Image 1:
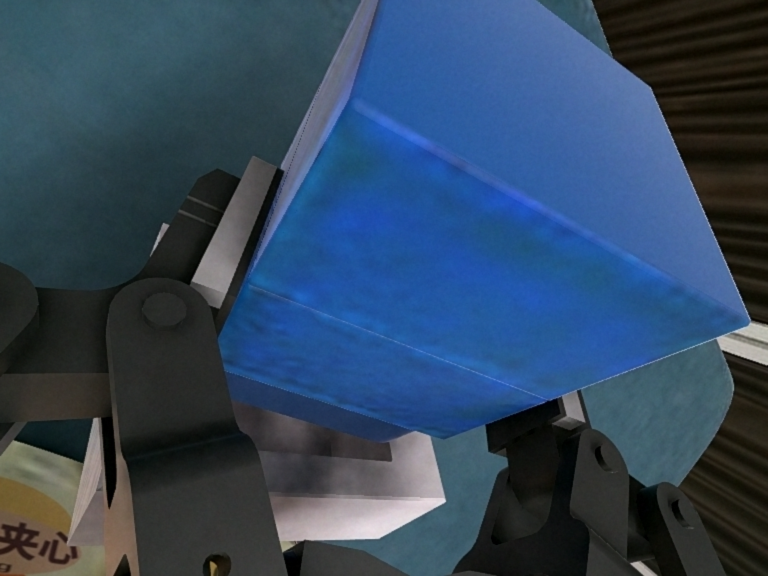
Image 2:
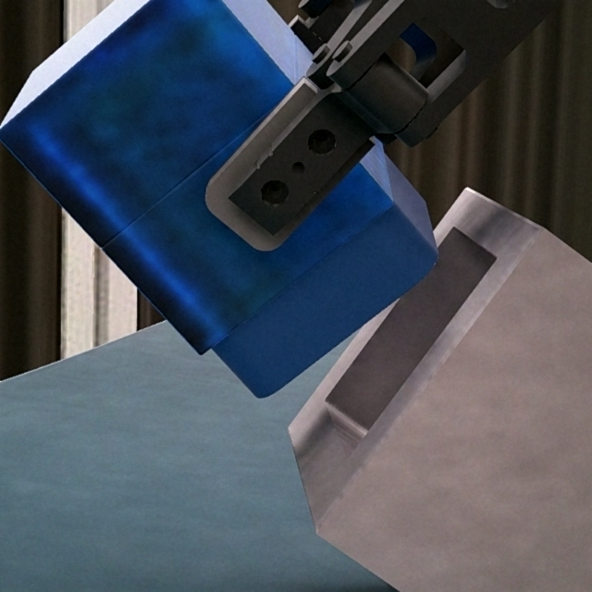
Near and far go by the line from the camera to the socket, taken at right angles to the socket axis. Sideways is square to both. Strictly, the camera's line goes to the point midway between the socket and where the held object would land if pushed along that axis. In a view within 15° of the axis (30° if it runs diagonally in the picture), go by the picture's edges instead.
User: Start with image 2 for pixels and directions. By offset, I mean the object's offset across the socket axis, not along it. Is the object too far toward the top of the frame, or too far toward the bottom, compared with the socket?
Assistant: Too far toward the bottom

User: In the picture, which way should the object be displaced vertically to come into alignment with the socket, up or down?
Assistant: Up

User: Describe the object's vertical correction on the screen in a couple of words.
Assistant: Move it up

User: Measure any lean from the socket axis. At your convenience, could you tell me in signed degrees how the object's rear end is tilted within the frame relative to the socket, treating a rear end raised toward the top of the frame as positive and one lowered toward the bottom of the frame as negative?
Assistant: +12°

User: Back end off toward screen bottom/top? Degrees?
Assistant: Toward screen top, 12°

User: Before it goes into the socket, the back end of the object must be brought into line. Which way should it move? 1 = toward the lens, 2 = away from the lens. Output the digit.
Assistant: 2

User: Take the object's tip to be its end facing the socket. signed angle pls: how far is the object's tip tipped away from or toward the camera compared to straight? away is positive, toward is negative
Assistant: +7°
